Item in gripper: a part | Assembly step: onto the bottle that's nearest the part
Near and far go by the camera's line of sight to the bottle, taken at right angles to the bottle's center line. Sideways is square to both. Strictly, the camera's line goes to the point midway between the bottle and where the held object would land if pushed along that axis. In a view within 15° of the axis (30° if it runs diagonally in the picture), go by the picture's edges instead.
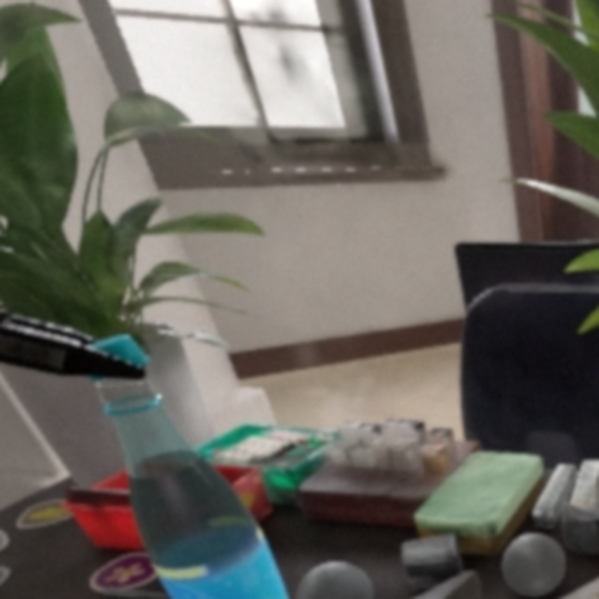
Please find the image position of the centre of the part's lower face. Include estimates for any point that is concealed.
(121, 370)

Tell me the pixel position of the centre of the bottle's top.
(120, 380)

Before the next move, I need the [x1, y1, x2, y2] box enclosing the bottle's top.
[95, 373, 144, 387]

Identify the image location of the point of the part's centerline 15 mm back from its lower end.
(102, 347)

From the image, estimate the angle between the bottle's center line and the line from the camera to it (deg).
75.1°

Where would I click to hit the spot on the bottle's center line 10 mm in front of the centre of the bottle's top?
(112, 365)

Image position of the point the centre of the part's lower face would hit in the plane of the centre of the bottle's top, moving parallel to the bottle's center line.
(126, 379)

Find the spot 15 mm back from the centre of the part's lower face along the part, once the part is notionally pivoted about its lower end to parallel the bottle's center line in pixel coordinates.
(108, 346)

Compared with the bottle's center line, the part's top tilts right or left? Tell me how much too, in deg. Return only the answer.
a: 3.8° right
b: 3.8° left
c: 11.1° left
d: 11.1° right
c

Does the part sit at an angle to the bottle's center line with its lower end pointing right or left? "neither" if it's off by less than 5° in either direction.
Right
